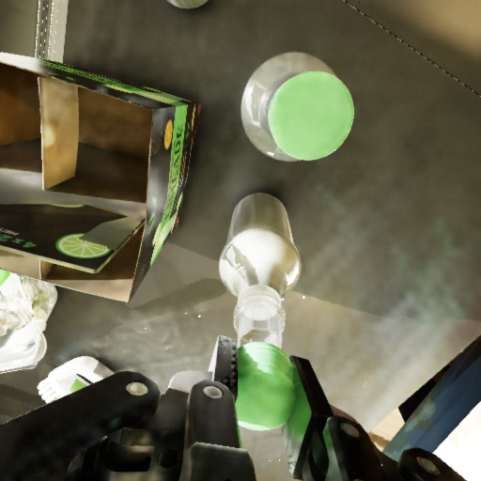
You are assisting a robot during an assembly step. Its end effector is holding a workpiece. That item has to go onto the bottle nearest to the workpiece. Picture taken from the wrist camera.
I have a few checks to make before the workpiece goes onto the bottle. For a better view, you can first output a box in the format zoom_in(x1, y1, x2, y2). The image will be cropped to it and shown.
zoom_in(200, 300, 330, 430)
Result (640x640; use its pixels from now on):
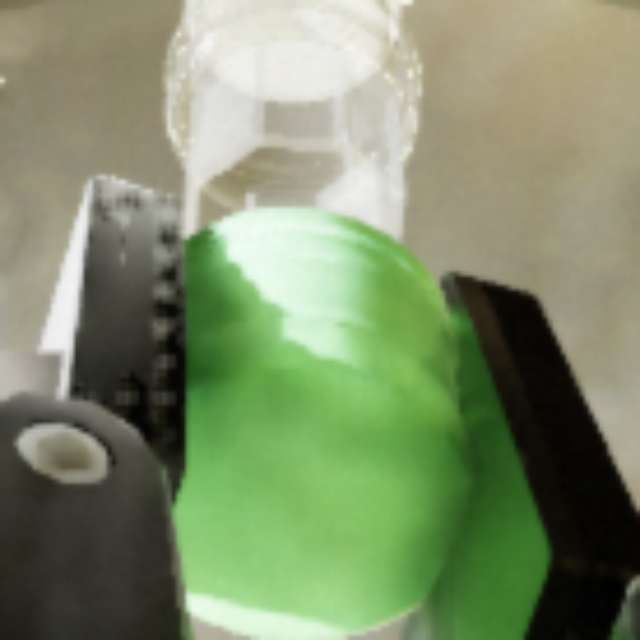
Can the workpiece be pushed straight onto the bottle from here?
Not yet. Tilt the workpiece's rear end 4.8° away from the camera, pivoting on its leading end. Then guide it straight on.
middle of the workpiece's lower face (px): [293, 336]
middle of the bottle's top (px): [291, 223]
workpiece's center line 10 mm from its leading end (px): [293, 431]
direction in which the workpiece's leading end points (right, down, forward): [0.05, -0.33, 0.94]
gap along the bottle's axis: 12.6 mm
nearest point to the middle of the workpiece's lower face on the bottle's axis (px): [290, 335]
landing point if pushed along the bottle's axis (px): [293, 224]
